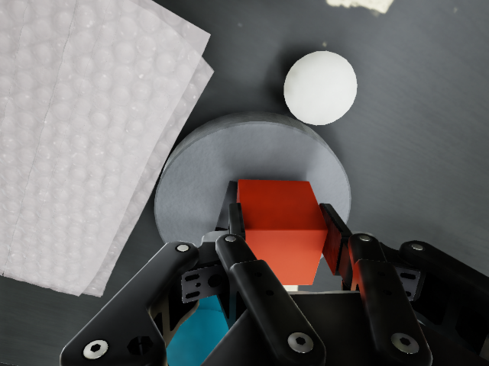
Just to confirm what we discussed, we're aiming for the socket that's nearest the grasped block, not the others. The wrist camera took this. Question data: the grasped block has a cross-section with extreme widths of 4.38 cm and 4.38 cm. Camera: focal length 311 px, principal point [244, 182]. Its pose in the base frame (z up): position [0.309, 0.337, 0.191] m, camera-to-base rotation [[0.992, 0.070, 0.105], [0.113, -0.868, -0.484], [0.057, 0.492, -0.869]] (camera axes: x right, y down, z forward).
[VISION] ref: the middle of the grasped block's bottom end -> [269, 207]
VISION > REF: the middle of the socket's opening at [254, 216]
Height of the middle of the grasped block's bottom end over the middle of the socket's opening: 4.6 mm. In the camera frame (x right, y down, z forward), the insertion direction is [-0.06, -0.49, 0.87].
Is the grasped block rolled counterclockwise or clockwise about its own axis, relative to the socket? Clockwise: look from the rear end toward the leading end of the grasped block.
Counterclockwise
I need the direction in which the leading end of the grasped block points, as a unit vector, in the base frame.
[-0.01, 0.10, -1.00]
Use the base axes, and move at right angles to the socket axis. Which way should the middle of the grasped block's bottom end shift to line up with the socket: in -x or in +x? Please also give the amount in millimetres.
-x, 8.6 mm
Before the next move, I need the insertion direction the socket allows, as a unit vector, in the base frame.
[0.00, 0.00, -1.00]
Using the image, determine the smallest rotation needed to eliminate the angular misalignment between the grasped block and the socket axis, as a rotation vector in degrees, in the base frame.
[-6, -1, 0]
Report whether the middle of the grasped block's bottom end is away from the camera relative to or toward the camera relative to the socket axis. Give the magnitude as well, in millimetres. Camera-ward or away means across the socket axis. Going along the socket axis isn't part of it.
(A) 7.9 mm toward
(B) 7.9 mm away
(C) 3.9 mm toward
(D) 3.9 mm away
A
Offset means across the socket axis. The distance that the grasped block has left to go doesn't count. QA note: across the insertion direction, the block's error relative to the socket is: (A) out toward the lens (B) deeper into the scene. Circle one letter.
A
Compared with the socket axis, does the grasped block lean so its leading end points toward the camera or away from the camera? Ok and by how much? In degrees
Toward, 6°
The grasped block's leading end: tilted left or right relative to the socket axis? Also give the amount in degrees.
Right, 1°
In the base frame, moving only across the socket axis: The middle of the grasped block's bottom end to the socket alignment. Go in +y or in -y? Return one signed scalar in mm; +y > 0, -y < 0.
-10.8
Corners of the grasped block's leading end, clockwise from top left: [238, 178], [309, 180], [297, 232], [234, 231]
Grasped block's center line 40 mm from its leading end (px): [279, 254]
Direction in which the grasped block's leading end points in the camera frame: [-0.06, -0.57, 0.82]
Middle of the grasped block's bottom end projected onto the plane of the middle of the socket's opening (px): [269, 203]
